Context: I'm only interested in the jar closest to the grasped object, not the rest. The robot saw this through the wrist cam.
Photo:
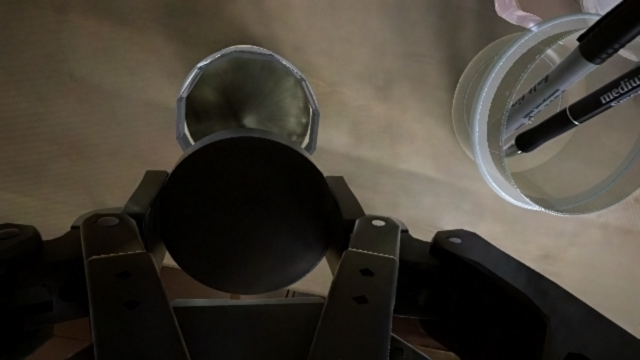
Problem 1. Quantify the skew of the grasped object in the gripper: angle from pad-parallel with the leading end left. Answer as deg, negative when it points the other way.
0

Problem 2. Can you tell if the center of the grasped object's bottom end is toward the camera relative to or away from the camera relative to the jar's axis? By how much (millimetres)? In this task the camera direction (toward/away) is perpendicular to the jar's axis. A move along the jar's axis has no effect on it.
Away, 24.2 mm
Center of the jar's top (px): [248, 126]
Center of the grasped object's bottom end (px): [249, 205]
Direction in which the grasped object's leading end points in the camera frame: [-0.15, -0.32, 0.93]
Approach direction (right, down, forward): [-0.14, -0.31, 0.94]

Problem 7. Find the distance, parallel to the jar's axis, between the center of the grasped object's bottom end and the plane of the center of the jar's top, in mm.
Unclear from nearly end-on: about 0 to 10 mm. A look from the side would help.
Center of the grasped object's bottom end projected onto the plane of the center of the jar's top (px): [249, 197]
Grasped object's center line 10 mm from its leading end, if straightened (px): [248, 217]
